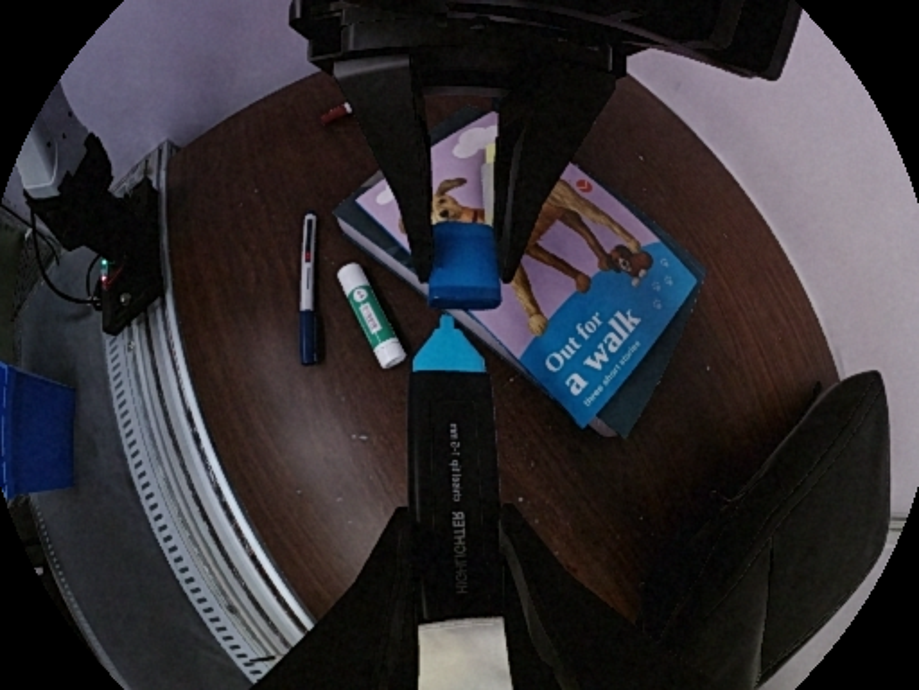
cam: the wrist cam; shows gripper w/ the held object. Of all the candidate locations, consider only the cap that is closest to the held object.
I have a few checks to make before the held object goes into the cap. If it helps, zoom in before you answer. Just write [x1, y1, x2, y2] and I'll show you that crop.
[330, 210, 530, 410]
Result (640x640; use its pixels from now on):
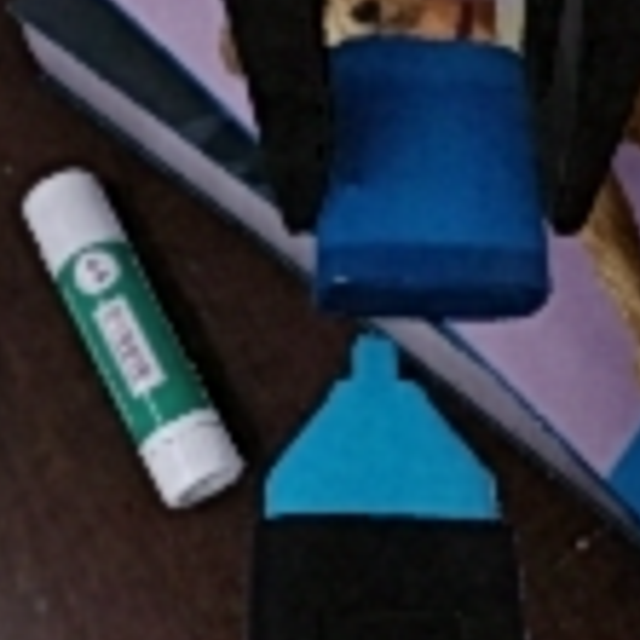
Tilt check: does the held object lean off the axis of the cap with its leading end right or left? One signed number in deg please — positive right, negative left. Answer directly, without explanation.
-1
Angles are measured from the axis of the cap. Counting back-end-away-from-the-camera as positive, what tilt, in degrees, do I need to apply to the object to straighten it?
18 degrees
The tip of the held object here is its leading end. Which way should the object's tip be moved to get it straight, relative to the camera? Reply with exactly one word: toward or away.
toward
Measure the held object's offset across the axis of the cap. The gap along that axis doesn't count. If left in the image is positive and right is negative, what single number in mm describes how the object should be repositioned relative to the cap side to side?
-7 mm
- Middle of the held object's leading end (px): (374, 337)
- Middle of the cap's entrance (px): (432, 301)
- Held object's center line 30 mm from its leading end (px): (383, 585)
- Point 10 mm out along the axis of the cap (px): (436, 386)
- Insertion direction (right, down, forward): [-0.03, -0.98, 0.21]
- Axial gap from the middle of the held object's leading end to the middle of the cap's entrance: 0.4 cm
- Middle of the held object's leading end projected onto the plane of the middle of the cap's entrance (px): (374, 303)
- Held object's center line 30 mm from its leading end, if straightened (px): (382, 604)
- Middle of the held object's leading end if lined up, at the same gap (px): (434, 334)
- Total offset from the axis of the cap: 0.7 cm
